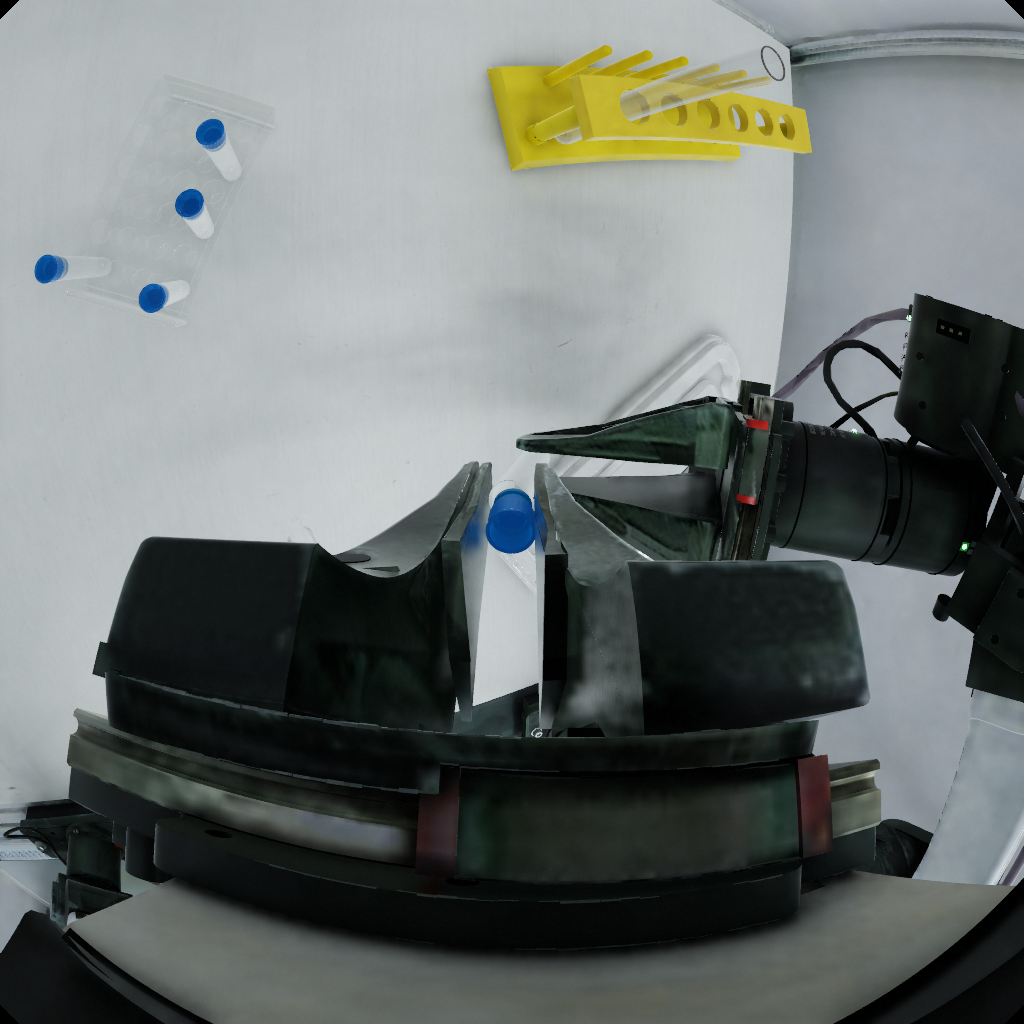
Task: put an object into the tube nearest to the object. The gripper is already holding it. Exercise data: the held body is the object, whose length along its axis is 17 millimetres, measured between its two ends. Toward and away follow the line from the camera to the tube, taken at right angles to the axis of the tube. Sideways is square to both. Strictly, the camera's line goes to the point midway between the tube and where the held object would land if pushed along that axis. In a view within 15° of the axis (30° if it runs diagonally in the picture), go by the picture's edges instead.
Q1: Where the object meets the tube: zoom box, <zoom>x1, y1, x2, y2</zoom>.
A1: <zoom>470, 460, 570, 560</zoom>
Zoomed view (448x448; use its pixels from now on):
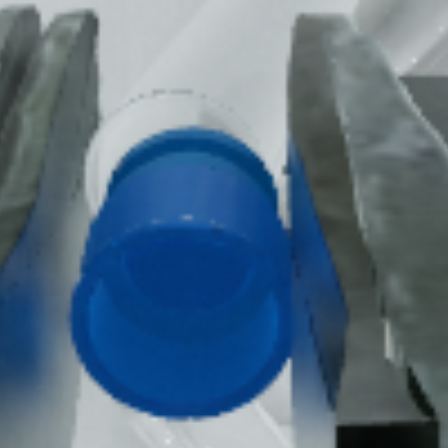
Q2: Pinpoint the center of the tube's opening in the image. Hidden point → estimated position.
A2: (175, 181)
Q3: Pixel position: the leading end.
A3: (192, 196)
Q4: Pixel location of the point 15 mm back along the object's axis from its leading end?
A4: (183, 310)
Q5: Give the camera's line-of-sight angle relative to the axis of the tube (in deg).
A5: 18 degrees
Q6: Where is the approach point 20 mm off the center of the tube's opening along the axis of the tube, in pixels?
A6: (115, 276)
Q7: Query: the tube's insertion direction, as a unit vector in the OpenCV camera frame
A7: [0.16, -0.29, 0.94]
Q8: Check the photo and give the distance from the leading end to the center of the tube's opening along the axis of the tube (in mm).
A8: 3 mm
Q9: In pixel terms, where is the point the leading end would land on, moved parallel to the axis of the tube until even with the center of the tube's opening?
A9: (199, 184)
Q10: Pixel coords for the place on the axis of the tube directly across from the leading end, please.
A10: (168, 193)
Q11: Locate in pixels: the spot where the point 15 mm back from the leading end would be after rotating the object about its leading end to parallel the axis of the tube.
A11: (150, 268)
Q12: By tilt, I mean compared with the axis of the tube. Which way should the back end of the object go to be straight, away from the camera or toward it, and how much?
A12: Toward the camera, 5 degrees.
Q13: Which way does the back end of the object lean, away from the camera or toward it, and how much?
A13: Away from the camera, 5 degrees.
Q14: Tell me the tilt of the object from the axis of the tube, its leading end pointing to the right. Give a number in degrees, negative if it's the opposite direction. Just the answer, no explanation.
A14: -11
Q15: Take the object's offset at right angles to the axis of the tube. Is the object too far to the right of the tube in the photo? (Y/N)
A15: Y
